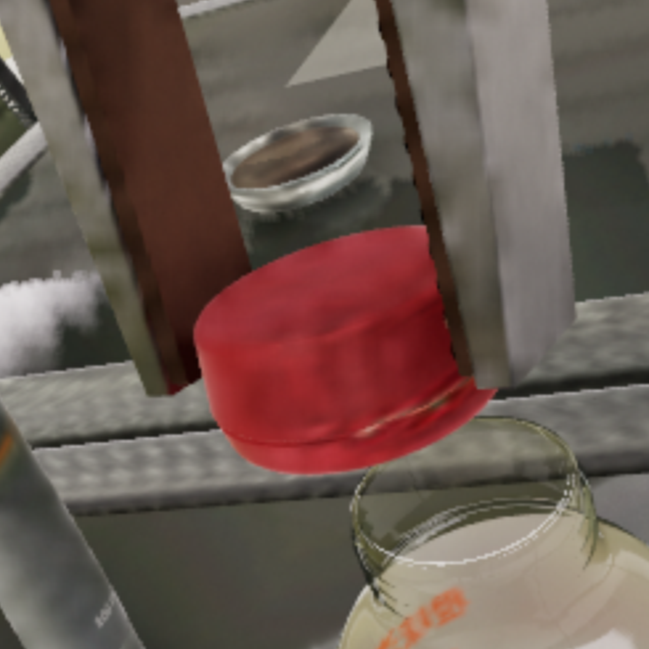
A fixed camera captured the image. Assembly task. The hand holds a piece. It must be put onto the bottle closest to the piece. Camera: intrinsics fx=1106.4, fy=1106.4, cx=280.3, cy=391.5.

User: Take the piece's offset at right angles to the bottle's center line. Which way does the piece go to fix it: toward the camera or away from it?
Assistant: Toward the camera, 9.9 mm.

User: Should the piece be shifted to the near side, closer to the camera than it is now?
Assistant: Yes

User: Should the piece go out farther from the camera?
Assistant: No

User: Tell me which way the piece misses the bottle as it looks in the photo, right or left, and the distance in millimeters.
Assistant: Left, 8.0 millimeters

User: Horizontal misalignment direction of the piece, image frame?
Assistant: left

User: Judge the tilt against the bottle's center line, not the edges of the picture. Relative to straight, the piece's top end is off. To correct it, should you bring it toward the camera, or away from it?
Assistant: toward

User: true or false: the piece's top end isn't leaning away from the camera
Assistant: false
